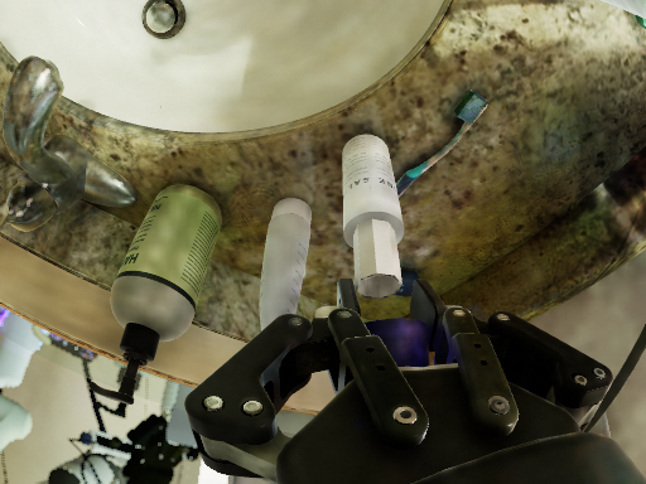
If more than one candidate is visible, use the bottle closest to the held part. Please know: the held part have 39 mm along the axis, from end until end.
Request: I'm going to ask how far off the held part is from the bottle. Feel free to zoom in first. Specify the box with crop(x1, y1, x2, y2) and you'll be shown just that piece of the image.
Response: crop(320, 250, 450, 380)
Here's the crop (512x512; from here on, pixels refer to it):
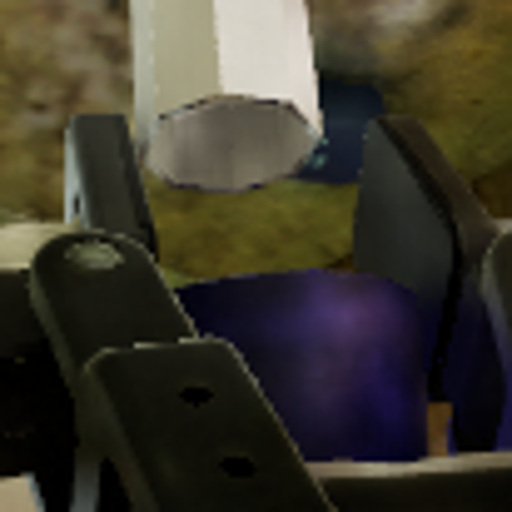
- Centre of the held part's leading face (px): [271, 315]
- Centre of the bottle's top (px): [229, 146]
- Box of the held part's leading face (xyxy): [122, 269, 419, 353]
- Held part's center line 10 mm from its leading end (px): [275, 397]
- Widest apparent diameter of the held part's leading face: 297 px
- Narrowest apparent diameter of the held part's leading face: 81 px
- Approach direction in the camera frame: [0.03, -0.75, 0.66]
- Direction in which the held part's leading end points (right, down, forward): [0.02, -0.85, 0.52]
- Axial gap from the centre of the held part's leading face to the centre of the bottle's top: 2.32 cm
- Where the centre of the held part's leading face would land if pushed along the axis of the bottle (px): [257, 153]
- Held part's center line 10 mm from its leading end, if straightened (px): [277, 393]
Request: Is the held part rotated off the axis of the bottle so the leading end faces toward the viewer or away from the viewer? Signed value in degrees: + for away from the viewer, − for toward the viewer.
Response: -10
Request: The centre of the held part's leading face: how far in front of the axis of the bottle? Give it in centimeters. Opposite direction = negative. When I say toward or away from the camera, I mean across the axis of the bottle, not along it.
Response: -0.22
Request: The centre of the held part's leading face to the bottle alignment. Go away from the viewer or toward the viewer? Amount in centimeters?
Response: Toward, 0.22 cm
